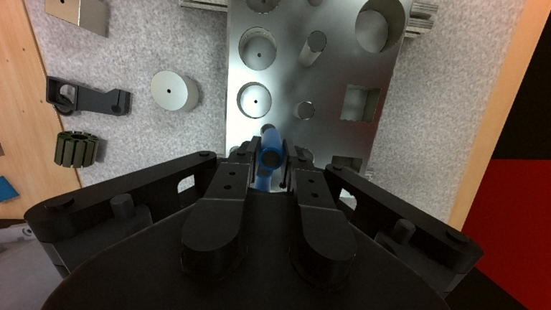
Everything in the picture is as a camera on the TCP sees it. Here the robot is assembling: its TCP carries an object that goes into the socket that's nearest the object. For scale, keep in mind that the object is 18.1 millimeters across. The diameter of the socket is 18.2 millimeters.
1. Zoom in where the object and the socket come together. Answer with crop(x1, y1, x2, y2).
crop(230, 90, 330, 190)
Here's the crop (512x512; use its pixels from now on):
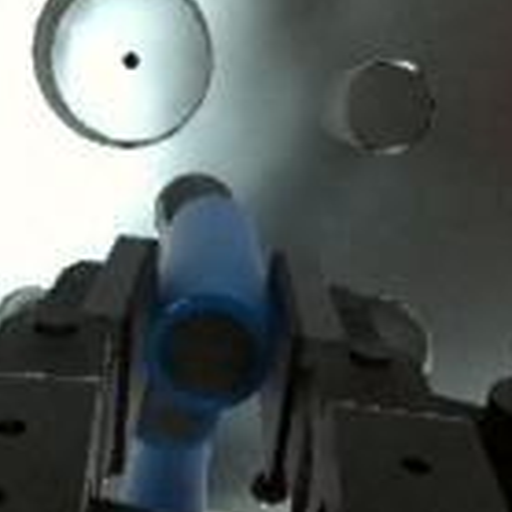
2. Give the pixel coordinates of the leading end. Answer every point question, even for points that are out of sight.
(213, 236)
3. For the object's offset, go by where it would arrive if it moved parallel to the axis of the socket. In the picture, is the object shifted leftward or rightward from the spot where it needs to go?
It's shifted rightward.
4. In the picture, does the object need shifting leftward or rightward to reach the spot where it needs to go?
It needs shifting leftward.
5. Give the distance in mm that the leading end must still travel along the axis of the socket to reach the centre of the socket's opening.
Hard to tell when looking along the axis: roughly 9 to 29 mm. A side view would settle it.
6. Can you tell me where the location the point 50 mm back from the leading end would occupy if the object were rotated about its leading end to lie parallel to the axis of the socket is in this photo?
(206, 288)
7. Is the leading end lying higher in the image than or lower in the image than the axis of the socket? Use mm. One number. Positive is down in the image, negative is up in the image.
2
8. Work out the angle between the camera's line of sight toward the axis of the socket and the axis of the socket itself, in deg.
8°
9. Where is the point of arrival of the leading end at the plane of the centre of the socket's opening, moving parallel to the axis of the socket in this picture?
(214, 224)
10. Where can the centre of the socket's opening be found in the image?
(196, 215)
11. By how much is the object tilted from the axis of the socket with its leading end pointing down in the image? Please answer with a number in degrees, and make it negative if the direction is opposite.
-6
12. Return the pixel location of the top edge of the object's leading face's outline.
(212, 193)
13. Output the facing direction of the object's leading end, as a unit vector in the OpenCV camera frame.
[-0.01, -0.36, 0.93]
